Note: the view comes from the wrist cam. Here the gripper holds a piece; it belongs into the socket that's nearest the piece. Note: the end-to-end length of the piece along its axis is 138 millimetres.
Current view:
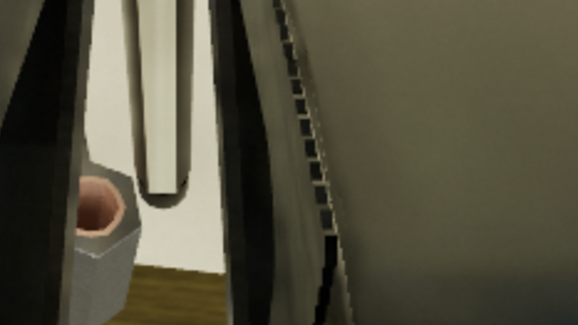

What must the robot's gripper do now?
Swing the piece's rear end 6° right and 7° away from the camera, pivoting on its leading end. Shift the piece 10.0 mm left and 4.3 mm towards the camera. Then guide it straight in.
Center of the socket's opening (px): (90, 206)
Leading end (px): (163, 187)
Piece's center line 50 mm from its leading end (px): (158, 31)
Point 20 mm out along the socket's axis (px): (99, 140)
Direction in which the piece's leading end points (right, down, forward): [0.08, 0.40, 0.91]
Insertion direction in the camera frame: [-0.04, 0.50, 0.87]
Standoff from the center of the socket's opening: 2.1 mm
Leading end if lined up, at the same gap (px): (91, 199)
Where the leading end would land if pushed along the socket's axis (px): (161, 194)
